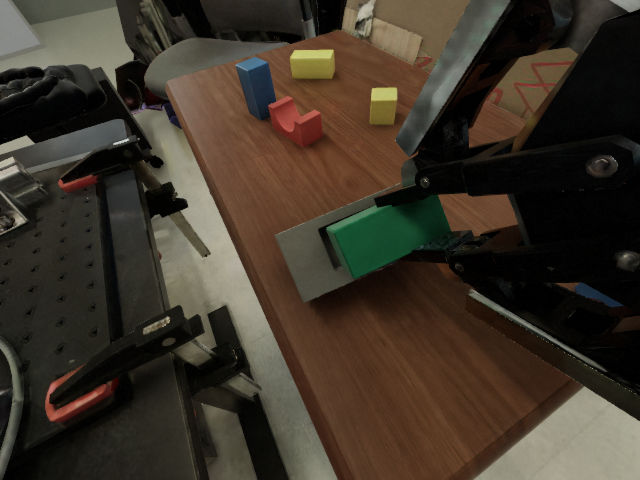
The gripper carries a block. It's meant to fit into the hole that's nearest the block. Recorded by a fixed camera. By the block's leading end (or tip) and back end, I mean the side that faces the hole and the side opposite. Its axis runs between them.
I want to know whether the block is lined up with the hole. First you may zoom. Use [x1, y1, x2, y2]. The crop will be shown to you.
[280, 120, 460, 300]
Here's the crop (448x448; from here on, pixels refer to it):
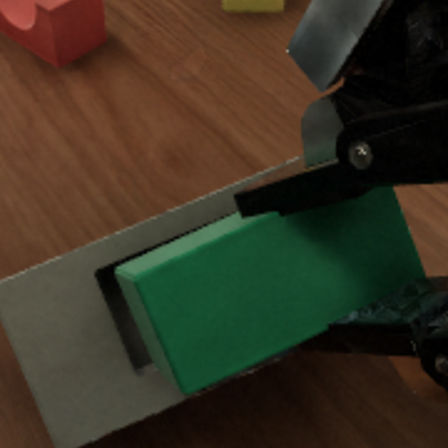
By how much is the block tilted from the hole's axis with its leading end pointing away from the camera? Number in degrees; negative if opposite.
-1.9
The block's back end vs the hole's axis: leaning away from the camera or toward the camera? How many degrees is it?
Away, 1.9 degrees
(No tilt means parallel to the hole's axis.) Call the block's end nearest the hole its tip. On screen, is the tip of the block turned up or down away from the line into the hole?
up
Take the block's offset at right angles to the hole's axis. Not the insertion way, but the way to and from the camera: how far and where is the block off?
3.3 mm too far from the camera
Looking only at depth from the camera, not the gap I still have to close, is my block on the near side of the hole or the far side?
It's on the far side.
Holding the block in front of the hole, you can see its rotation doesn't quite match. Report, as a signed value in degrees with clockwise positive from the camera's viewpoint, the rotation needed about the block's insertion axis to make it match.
+1.7 degrees
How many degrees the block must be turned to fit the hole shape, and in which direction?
1.7° clockwise
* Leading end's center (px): (240, 271)
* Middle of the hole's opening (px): (223, 279)
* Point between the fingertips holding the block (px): (293, 256)
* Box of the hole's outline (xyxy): [92, 180, 350, 378]
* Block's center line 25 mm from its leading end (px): (277, 278)
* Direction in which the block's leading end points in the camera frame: [-0.12, -0.10, 0.99]
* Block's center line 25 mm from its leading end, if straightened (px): (274, 270)
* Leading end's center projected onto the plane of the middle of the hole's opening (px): (236, 271)
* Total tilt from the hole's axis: 4.0 degrees
